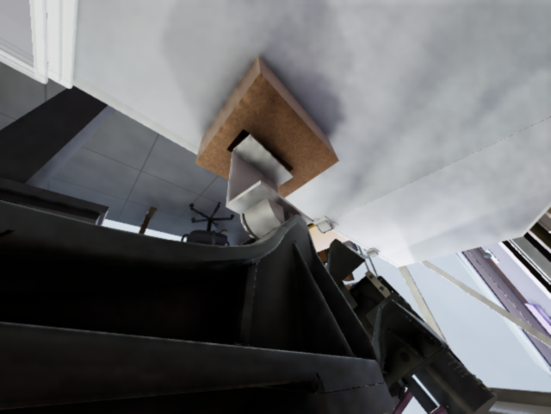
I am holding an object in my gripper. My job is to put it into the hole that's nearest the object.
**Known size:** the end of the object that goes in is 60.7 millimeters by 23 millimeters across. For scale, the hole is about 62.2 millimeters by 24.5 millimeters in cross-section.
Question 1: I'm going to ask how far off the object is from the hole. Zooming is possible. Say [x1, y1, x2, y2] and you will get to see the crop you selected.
[170, 90, 350, 270]
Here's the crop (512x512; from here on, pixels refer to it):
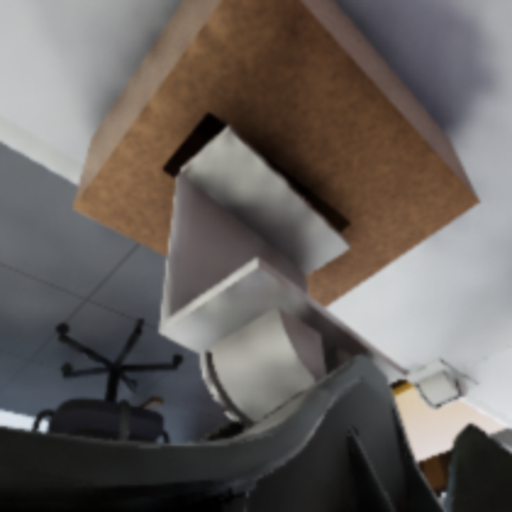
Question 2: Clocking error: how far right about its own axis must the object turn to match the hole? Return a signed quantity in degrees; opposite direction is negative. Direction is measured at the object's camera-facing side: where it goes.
-6.5
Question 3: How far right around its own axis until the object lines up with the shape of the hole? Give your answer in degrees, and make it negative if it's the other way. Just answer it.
-6.5
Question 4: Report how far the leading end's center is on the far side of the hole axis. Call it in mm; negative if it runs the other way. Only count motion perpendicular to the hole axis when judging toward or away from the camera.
2.1
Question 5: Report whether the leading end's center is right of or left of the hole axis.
right
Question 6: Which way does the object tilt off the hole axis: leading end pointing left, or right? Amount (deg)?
0.5 degrees right
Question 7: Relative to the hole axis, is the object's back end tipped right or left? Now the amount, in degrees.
0.5 degrees left
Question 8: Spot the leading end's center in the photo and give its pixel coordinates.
(271, 210)
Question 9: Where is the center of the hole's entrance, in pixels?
(264, 198)
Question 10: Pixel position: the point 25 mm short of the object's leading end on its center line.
(275, 265)
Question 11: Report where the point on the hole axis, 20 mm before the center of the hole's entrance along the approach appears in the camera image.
(267, 240)
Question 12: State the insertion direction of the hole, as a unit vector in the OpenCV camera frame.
[-0.10, -0.81, 0.58]
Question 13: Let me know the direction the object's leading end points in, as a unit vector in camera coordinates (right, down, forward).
[-0.09, -0.80, 0.59]
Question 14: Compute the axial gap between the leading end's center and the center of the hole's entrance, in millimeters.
3.7
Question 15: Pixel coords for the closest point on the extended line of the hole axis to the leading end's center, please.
(264, 206)
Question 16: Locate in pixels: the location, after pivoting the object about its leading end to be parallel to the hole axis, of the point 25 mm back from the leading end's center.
(276, 266)
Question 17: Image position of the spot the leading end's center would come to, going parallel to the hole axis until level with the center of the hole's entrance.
(270, 203)
